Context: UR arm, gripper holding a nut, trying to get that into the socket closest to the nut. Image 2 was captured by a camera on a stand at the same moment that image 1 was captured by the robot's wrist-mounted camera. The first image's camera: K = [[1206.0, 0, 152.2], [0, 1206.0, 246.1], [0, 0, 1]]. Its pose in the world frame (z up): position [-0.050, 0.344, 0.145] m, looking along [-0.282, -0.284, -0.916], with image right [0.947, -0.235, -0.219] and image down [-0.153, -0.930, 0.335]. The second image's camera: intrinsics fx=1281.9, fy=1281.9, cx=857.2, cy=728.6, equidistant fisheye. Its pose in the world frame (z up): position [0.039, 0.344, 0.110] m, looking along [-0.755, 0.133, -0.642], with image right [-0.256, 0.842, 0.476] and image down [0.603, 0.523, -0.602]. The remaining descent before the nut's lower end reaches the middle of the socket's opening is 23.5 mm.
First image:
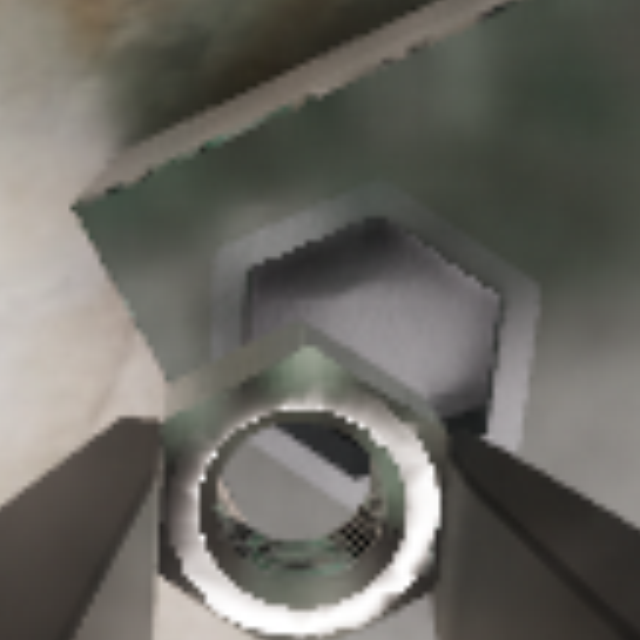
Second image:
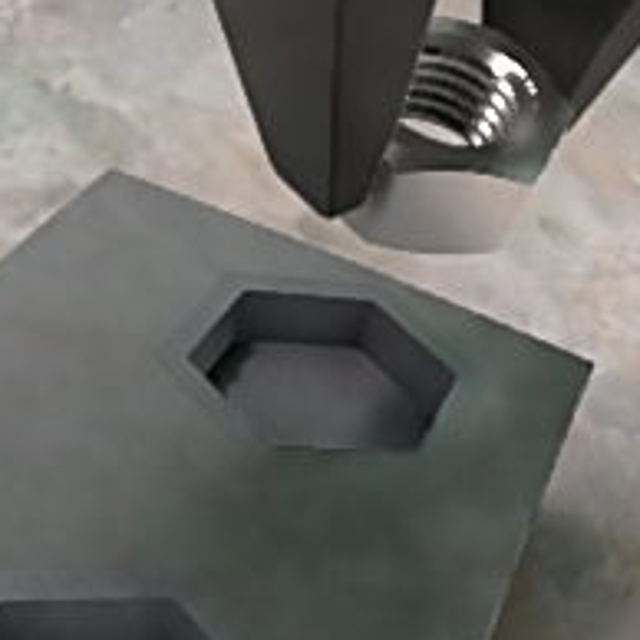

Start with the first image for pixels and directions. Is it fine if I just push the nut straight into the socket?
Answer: Not yet. Swing the nut's rear end 9° to the left and 12° away from the viewer, pivoting on its leading end. Shift the nut 0.005 m to the right. Then push it straight in.
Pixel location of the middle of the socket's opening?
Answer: [366, 352]
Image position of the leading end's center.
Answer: [291, 459]
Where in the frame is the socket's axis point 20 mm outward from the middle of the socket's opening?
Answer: [354, 441]
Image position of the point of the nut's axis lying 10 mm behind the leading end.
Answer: [299, 499]
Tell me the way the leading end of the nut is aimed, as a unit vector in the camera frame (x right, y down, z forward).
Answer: [0.04, -0.16, 0.99]
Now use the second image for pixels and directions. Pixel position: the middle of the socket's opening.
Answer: [325, 365]
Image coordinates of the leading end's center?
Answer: [416, 173]
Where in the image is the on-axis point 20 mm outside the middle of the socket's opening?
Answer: [372, 214]
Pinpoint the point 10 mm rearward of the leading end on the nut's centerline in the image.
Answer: [446, 104]
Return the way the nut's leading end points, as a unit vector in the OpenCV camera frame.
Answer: [-0.53, 0.37, 0.76]
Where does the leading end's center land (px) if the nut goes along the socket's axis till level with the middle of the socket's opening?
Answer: [357, 349]
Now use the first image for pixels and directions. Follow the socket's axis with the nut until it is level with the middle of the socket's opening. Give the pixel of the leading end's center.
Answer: [315, 354]
